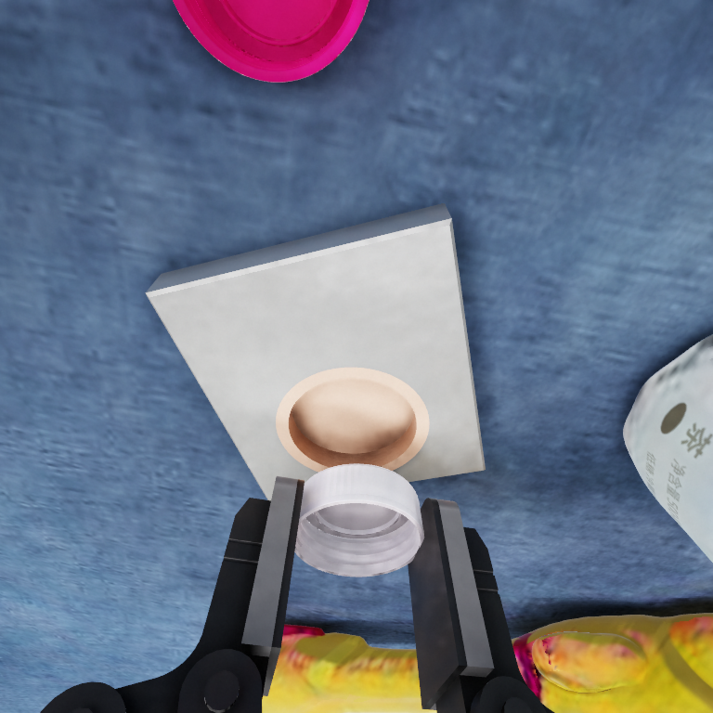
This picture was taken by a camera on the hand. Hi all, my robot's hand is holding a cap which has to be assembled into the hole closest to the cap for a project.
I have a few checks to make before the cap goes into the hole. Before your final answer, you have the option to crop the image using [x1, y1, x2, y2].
[200, 270, 500, 570]
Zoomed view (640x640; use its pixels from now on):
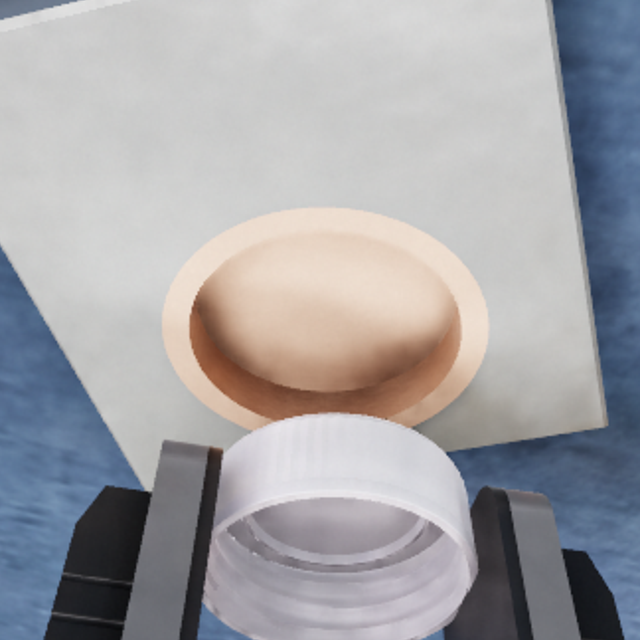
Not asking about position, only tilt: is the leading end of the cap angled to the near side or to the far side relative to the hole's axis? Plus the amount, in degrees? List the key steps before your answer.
Leading end at (336, 494)
10 mm back along its center line: (335, 569)
If it were straight, that would be at (335, 569)
The difference has a component of 0.2 px to the far side
At about 5.05 px/mm, that's 0.2 / 5.05 = 0.0 mm
Its rear end leans asin(0.0 / 10) = 0° that way
Answer: 0°
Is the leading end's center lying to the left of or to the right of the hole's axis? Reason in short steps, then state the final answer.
Leading end at (336, 494), hole at (325, 337)
Gap along the axis ≈ 18.1 mm
Pushed straight in, it lands at (336, 384)
Its miss has a component of 12.3 px right
Scale that way ≈ 7.36 px/mm
Offset = 12.3 / 7.36 = 1.7 mm
Answer: right
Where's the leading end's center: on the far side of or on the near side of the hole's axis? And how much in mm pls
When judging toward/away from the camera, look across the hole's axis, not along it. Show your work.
Leading end at (336, 494), hole at (325, 337)
Gap along the axis ≈ 18.1 mm
Pushed straight in, it lands at (336, 384)
Its miss has a component of 46.5 px to the far side
Scale that way ≈ 5.2 px/mm
Offset = 46.5 / 5.2 = 8.9 mm
Answer: far side, 8.9 mm
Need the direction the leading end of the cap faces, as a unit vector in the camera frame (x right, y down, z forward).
[0.01, -0.59, 0.81]
